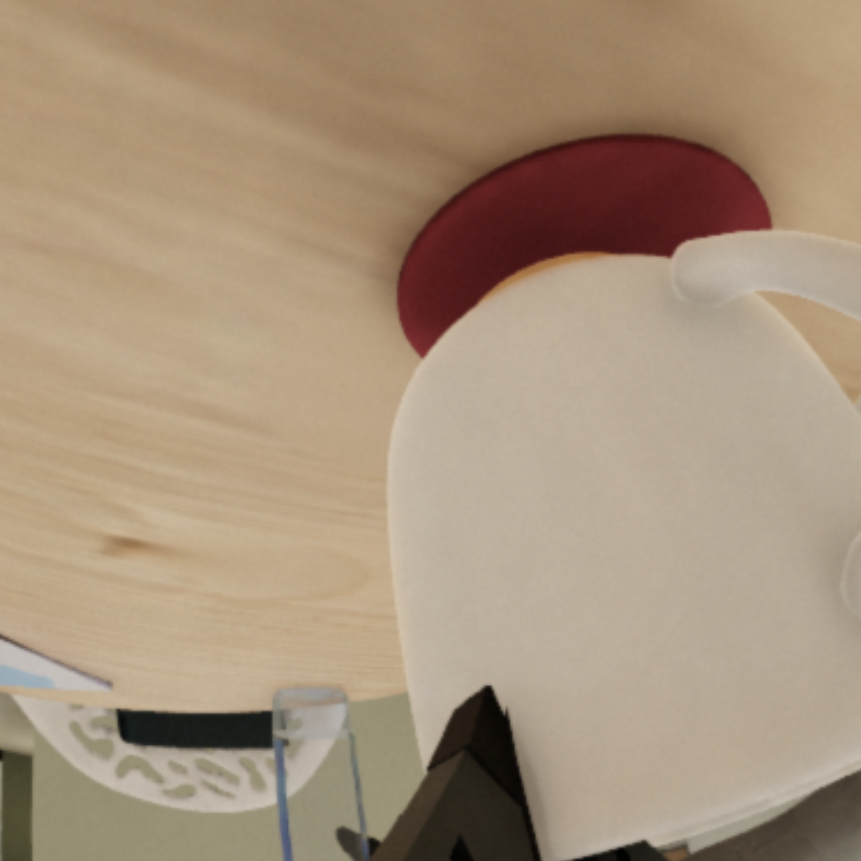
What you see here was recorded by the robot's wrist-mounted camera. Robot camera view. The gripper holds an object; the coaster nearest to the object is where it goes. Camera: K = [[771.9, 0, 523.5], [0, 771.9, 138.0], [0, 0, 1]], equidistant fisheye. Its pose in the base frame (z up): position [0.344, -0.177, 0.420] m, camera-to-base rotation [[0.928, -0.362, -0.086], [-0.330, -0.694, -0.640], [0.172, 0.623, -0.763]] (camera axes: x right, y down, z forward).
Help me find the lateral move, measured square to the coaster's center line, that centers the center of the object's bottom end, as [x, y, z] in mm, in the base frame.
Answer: [6.9, -12.8, 0.0]

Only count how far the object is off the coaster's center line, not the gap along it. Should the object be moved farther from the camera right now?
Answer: Yes

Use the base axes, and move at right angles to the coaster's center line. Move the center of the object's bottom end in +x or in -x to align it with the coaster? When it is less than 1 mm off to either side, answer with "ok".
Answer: +x

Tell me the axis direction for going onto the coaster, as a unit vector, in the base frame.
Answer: [0.00, 0.00, -1.00]

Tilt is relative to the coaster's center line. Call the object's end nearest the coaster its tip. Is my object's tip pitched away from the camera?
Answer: Yes.

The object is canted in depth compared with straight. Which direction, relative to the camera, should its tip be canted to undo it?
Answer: Toward the camera

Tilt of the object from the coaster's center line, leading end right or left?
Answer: Left

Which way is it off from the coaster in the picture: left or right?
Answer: Left

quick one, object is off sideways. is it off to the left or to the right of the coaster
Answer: to the left

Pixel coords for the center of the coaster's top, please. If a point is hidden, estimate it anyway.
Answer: [593, 293]

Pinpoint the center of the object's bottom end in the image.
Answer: [565, 331]

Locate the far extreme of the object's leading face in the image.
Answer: [584, 390]

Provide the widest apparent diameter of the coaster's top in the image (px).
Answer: 386 px

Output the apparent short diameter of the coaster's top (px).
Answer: 240 px

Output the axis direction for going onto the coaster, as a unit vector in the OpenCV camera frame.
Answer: [-0.17, -0.62, 0.76]

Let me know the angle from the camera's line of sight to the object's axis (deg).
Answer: 51°

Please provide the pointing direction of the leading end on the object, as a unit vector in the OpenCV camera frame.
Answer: [-0.22, -0.55, 0.81]

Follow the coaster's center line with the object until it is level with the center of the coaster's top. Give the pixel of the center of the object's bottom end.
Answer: [550, 273]
